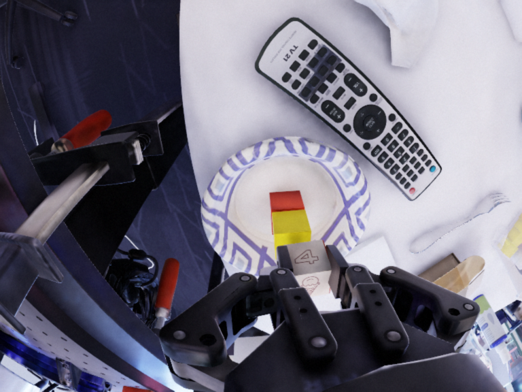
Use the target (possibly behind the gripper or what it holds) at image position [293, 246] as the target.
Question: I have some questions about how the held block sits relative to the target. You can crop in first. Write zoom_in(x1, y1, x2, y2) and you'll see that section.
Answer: zoom_in(240, 190, 340, 290)
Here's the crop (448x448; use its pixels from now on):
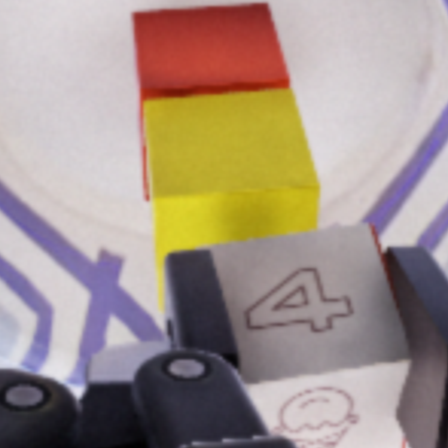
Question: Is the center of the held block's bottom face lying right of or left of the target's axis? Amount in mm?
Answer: Right, 6.4 mm
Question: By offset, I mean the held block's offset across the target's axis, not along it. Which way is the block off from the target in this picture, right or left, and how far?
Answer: Right, 6.4 mm
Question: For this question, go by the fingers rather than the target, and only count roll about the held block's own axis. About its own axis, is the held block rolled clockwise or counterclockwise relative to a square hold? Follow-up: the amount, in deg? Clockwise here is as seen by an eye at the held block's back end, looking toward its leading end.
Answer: Counterclockwise, 8 deg
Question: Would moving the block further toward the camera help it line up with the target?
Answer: No
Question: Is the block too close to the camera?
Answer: Yes.
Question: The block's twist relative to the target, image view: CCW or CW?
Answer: CCW
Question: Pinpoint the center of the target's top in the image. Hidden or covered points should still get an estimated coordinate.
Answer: [238, 253]
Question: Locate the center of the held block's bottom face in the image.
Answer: [283, 292]
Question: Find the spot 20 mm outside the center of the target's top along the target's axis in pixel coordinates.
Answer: [252, 337]
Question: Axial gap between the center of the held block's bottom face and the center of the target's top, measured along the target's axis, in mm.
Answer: 14.9 mm
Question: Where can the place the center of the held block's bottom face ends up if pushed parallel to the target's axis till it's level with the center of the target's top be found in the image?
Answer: [270, 231]
